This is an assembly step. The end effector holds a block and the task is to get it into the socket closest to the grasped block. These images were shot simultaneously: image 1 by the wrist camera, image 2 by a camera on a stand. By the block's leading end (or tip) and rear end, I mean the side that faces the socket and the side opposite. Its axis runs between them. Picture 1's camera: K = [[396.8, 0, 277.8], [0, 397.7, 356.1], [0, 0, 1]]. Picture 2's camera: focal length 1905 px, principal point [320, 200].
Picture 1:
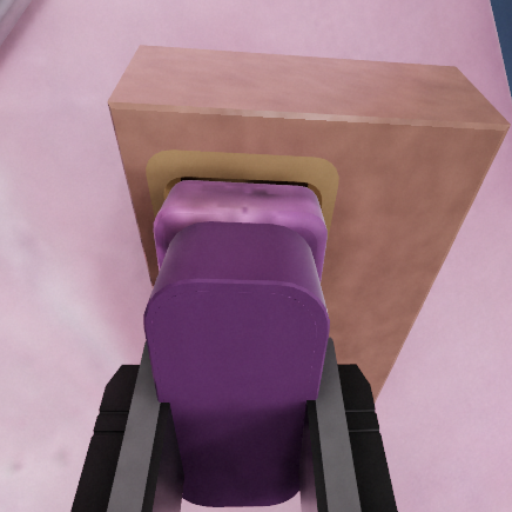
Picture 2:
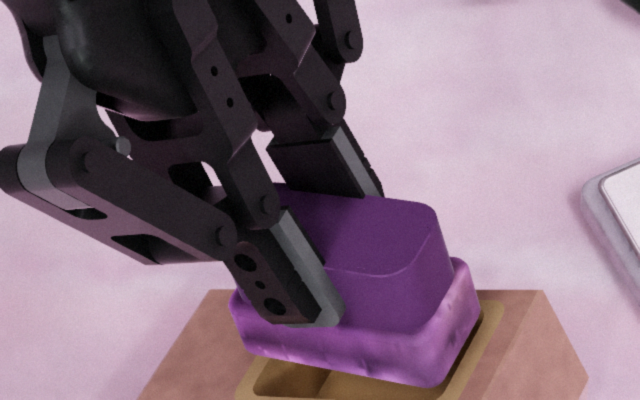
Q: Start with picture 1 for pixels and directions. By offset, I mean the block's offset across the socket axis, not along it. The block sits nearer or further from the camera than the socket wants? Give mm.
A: Nearer, 3.4 mm.
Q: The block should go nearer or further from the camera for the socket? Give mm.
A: Further, 3.4 mm.
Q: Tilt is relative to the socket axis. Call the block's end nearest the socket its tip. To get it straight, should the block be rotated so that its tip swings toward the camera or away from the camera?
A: Toward the camera
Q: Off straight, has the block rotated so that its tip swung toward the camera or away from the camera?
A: Away from the camera
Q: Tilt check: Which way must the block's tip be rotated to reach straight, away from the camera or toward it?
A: The tip must be rotated 12° toward the camera.
